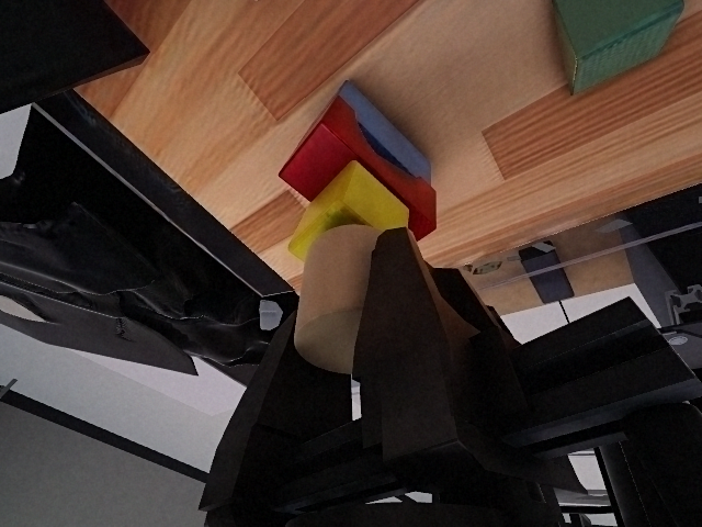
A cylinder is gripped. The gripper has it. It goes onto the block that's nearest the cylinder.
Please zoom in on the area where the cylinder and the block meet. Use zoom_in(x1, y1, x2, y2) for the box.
zoom_in(250, 110, 540, 400)
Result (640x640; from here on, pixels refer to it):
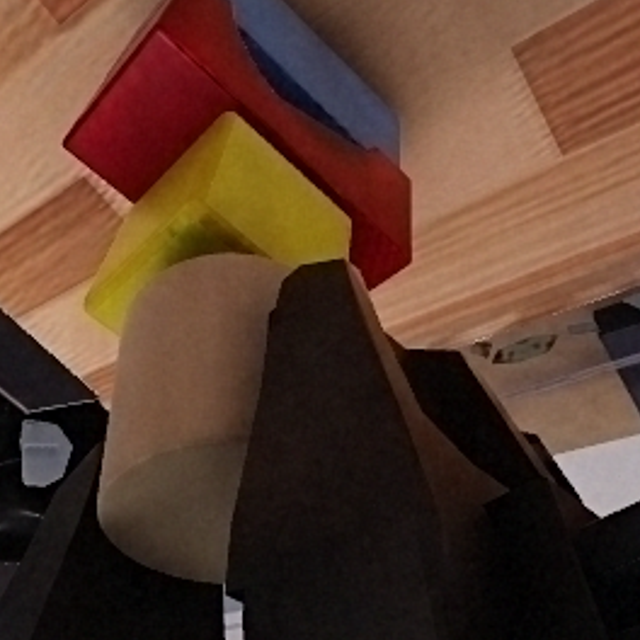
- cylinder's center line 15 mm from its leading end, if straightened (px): [207, 421]
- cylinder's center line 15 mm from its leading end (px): [230, 422]
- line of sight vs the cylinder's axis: 43°
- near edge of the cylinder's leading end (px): [253, 252]
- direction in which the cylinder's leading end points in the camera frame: [-0.01, -0.69, 0.73]
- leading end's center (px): [229, 337]
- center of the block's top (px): [205, 322]
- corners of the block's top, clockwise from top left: [76, 314], [187, 206], [343, 331], [218, 412]
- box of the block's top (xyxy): [76, 206, 343, 412]

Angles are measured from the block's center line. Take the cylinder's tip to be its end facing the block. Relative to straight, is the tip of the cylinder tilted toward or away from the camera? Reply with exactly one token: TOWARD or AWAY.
AWAY

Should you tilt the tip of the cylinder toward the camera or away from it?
toward

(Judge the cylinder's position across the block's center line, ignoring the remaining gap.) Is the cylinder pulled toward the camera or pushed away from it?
pulled

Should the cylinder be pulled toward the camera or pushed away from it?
pushed

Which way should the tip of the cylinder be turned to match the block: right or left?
Right

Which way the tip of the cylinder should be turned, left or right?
It should be turned to the right.
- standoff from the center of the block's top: 7 mm
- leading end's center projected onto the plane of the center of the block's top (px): [238, 302]
